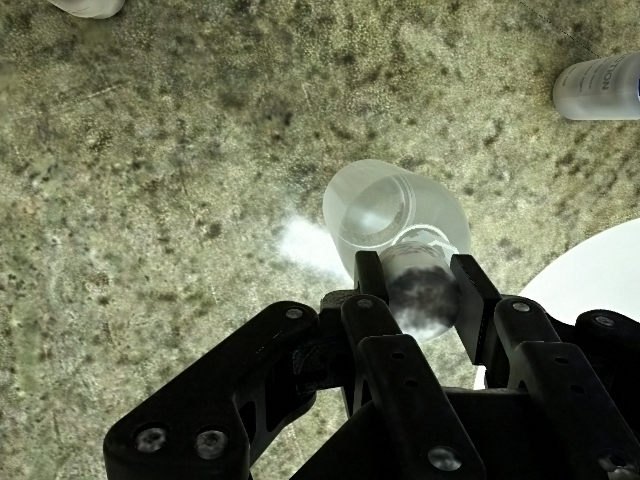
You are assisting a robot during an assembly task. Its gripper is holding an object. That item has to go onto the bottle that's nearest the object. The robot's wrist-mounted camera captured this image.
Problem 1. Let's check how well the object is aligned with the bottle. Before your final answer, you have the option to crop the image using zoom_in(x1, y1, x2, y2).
zoom_in(320, 170, 530, 380)
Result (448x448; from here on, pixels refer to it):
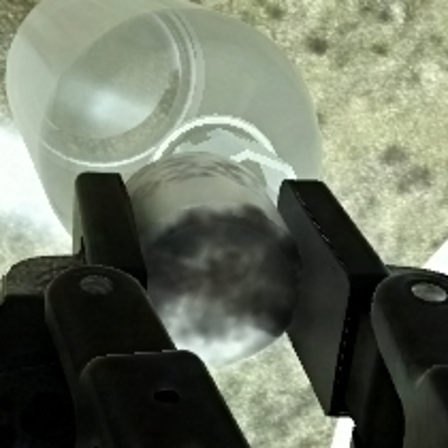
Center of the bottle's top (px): (244, 213)
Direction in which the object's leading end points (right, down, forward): [0.01, -0.35, 0.94]

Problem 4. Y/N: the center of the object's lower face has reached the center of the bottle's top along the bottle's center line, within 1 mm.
No
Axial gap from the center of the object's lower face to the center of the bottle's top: 0.0101 m
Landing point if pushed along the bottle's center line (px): (176, 213)
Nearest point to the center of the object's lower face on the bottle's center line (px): (262, 229)

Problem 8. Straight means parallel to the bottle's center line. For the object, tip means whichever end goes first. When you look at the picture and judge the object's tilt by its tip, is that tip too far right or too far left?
The tip is too far right.

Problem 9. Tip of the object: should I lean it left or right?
Left.

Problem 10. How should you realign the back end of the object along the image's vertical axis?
Tilt it up
